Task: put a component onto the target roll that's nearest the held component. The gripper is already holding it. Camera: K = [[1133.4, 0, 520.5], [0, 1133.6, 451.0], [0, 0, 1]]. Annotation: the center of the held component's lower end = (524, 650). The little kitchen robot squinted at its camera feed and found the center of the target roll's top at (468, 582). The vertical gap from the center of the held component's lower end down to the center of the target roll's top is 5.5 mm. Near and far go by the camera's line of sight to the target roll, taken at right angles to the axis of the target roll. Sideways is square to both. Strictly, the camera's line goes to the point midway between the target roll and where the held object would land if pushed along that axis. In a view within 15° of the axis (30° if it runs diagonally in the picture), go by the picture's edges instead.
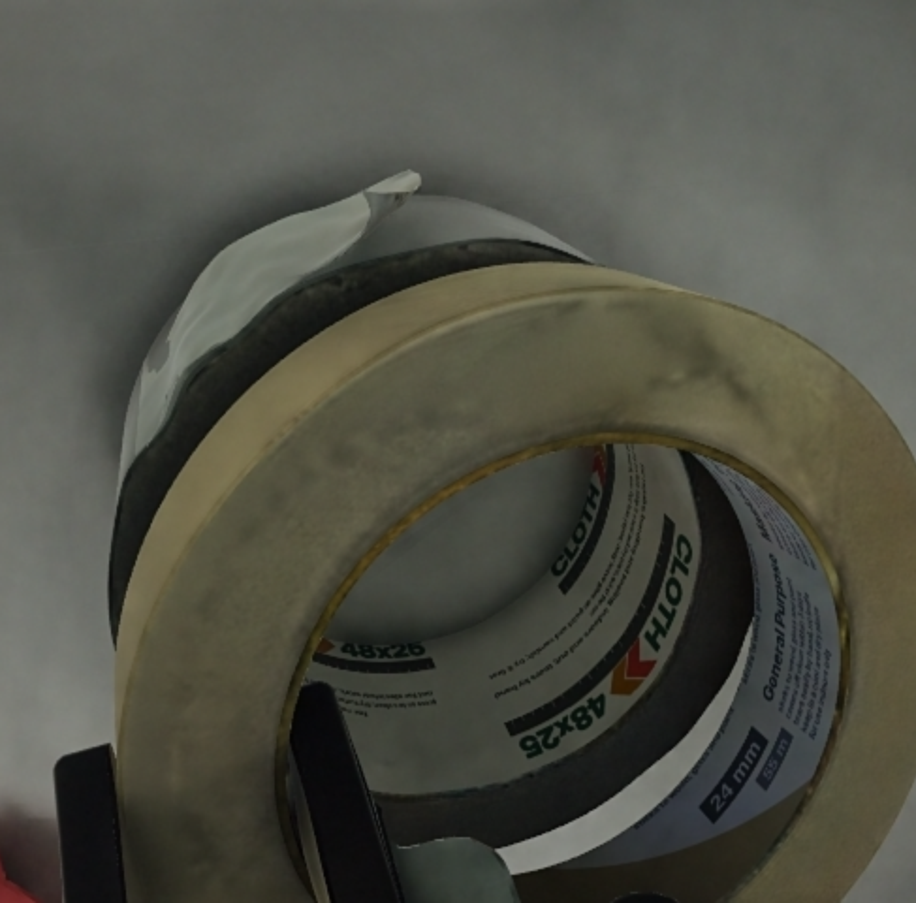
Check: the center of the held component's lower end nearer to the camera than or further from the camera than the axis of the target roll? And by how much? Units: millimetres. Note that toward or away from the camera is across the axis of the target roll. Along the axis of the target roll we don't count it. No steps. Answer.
12 mm further

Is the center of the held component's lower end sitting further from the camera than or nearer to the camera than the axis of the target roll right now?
Further

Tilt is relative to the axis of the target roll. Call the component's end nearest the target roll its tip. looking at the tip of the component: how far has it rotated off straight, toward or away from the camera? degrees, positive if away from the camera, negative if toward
+2°

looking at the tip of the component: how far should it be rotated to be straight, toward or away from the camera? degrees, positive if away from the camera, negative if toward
-2°

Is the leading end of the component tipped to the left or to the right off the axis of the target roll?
Left

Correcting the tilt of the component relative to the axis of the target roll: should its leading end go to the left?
No
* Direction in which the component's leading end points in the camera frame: [-0.35, -0.27, 0.90]
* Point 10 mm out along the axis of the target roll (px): (484, 613)
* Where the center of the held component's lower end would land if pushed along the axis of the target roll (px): (514, 632)
